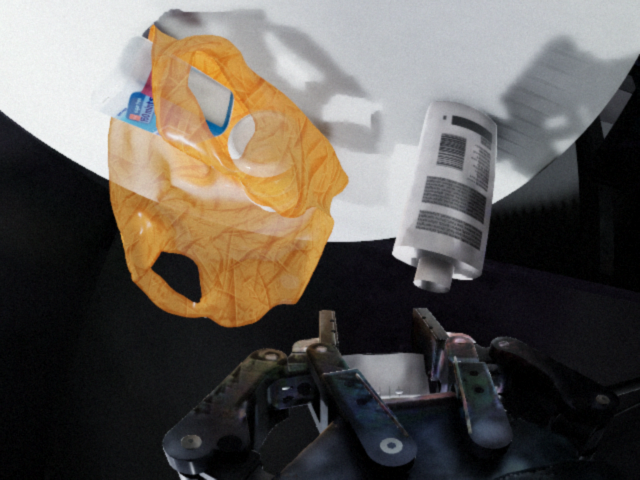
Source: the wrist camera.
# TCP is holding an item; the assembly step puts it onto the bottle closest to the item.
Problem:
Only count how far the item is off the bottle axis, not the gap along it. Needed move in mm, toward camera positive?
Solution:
6.9 mm

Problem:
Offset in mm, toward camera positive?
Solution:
-6.9 mm

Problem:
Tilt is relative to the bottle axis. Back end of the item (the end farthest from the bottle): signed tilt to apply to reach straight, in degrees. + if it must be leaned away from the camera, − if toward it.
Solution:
15°

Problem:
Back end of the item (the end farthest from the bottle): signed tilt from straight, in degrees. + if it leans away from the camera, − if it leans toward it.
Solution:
-15°

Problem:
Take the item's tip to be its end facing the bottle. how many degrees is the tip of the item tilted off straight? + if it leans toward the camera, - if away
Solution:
-15°

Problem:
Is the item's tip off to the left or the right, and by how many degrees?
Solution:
The left, 21°

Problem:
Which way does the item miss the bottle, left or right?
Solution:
left

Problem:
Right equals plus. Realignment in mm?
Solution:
15.1 mm

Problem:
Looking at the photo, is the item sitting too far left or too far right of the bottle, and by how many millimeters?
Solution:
Too far left, 15.1 mm
